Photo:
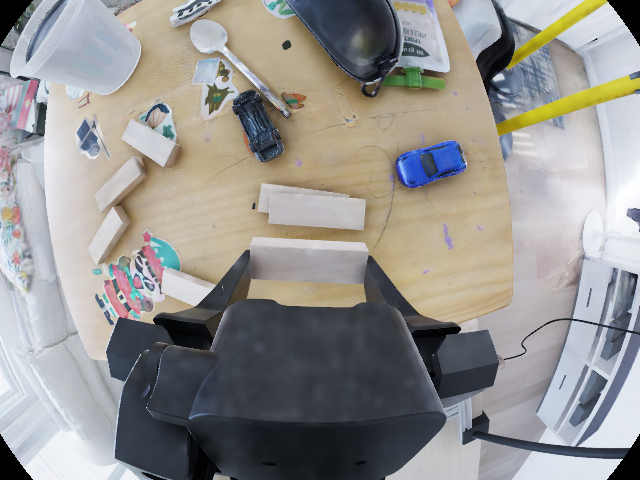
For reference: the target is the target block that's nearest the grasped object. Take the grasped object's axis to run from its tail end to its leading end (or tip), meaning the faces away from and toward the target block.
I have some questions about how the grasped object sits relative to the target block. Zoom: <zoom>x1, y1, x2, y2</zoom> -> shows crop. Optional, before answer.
<zoom>230, 140, 430, 340</zoom>
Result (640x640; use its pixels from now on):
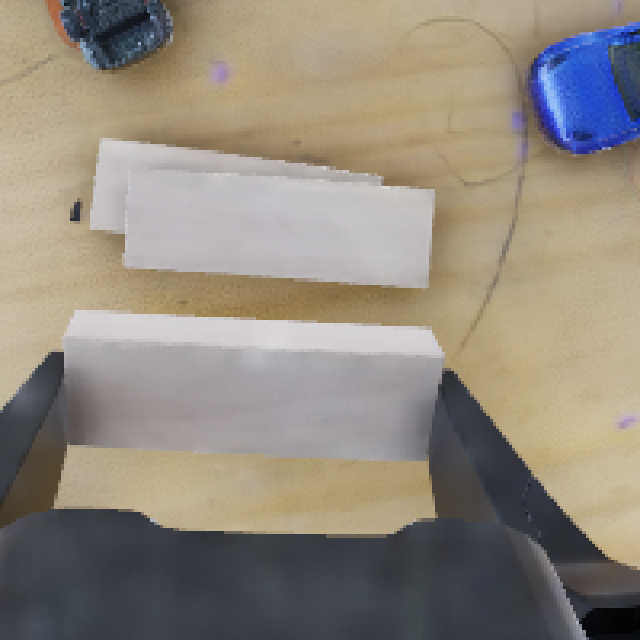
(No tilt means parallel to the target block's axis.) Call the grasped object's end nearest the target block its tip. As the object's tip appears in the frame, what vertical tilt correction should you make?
Tip tilted down
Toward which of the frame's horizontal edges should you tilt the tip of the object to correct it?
Toward the bottom edge
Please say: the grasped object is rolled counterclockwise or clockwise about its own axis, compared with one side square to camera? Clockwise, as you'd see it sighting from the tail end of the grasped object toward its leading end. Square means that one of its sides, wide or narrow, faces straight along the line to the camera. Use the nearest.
clockwise
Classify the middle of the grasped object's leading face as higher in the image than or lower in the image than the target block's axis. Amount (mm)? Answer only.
30 mm lower
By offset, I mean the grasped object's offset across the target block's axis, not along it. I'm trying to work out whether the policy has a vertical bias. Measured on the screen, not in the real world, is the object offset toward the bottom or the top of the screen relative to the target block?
Bottom
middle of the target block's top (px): (278, 227)
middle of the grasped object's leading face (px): (251, 371)
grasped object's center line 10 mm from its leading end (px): (251, 393)
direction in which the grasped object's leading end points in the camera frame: [-0.05, -0.39, 0.92]
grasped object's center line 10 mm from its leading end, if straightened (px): (248, 381)
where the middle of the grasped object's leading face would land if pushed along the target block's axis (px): (257, 350)
